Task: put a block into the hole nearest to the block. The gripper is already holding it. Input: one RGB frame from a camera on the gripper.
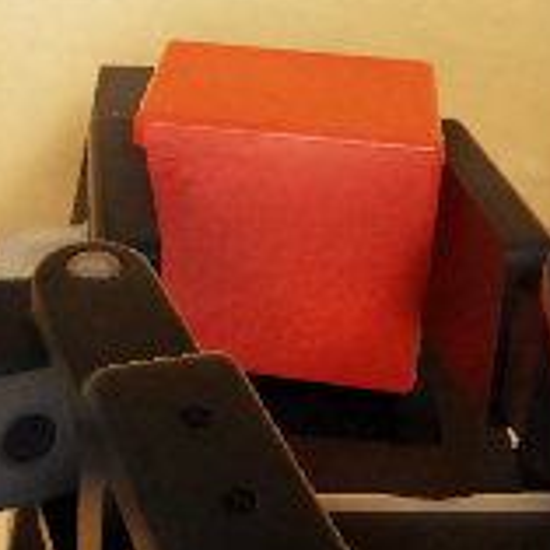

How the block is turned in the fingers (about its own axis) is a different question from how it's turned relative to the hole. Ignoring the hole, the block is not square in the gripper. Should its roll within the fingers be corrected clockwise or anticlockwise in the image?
Anticlockwise

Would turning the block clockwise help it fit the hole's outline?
No.

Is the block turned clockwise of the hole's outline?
Yes.

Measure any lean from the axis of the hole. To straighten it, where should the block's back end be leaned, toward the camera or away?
It should be leaned toward the camera.

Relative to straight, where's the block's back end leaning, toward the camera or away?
It's leaning away from the camera.
